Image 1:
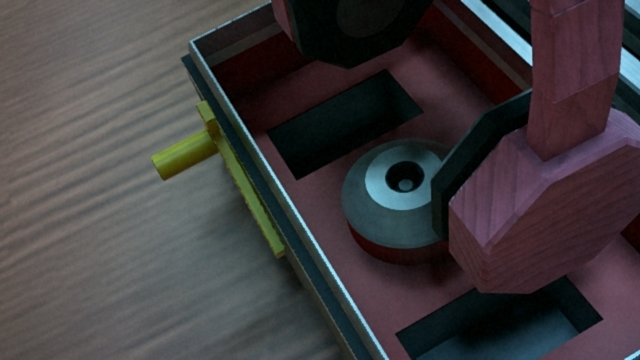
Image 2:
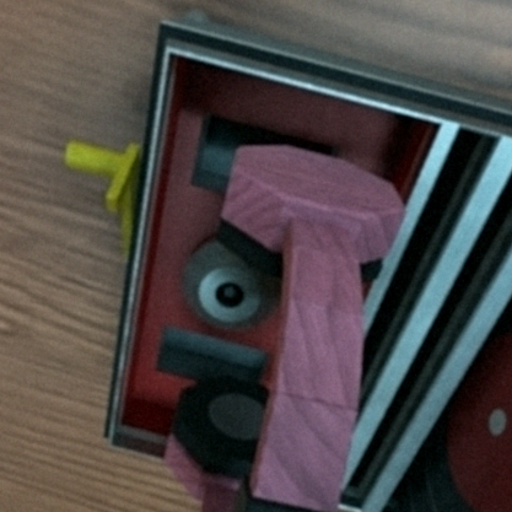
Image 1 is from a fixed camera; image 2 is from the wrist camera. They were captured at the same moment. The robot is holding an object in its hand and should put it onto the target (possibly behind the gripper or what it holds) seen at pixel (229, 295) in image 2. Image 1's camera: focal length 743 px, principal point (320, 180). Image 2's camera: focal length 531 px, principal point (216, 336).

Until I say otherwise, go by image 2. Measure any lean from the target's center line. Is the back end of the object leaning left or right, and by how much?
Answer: Right, 3°

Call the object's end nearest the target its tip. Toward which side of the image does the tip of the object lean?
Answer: Left

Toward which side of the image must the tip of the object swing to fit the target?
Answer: Right

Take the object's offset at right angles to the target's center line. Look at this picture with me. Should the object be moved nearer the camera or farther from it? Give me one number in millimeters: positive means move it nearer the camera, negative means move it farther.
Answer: -2.6 mm

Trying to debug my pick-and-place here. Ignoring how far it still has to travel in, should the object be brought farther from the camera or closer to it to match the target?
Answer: Farther

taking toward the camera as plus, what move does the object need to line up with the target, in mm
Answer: -2.6 mm

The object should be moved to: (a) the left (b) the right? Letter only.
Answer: a
